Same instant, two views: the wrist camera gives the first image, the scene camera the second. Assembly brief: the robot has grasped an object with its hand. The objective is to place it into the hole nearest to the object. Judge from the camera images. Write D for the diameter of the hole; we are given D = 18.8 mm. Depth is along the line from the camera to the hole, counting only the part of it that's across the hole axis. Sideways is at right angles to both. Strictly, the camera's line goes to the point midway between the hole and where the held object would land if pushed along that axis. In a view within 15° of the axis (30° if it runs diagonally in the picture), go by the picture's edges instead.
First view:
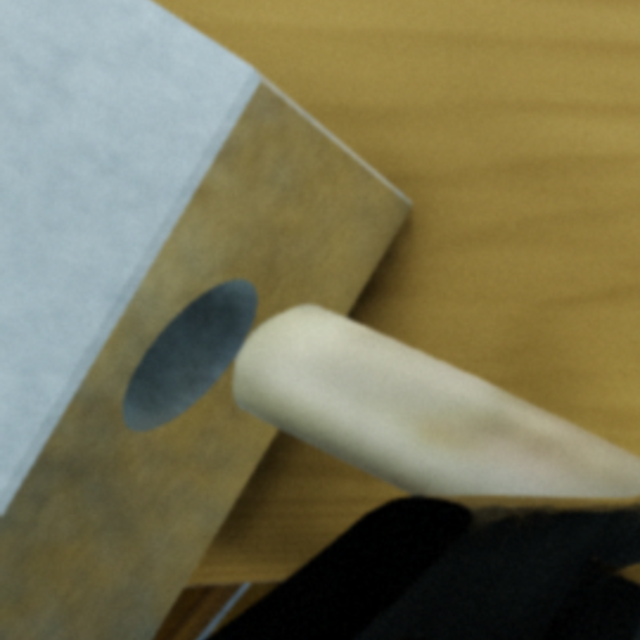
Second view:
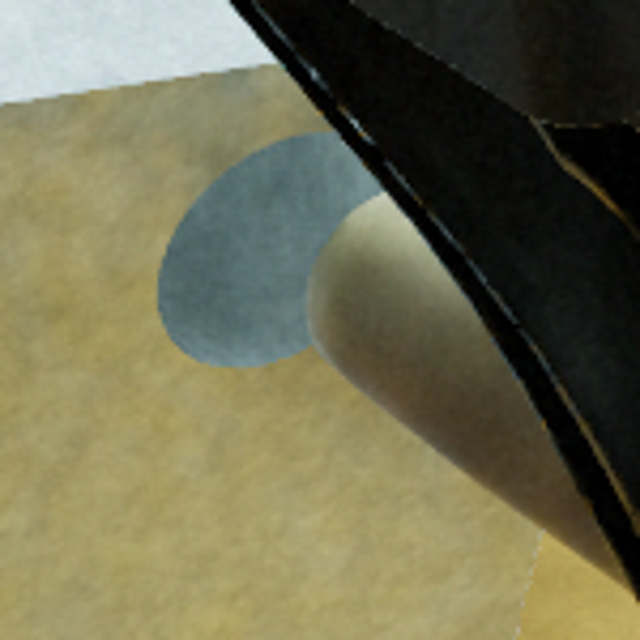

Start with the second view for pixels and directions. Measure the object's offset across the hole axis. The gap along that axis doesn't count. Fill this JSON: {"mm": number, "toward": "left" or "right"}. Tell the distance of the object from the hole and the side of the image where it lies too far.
{"mm": 3.7, "toward": "right"}
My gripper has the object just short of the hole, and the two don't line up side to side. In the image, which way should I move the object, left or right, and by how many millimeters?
Left, 3.7 mm
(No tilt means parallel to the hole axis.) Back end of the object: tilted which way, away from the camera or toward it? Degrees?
Toward the camera, 7°
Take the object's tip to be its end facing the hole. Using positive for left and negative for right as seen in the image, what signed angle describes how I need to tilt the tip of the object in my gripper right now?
-10°
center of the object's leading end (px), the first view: [267, 350]
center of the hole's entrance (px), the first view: [197, 354]
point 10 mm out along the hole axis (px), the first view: [302, 401]
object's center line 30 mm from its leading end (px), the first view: [528, 474]
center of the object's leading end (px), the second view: [374, 272]
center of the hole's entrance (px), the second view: [282, 251]
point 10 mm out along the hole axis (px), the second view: [355, 335]
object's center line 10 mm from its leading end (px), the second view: [460, 328]
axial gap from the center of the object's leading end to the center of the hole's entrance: 5.2 mm
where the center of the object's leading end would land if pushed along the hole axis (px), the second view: [335, 229]
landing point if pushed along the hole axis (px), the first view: [210, 323]
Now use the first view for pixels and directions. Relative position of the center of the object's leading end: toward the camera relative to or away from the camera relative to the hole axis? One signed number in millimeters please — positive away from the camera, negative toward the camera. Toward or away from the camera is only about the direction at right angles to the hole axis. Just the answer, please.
-2.1
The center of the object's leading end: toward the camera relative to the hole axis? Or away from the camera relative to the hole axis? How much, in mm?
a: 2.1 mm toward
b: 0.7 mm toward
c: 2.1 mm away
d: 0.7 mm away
a
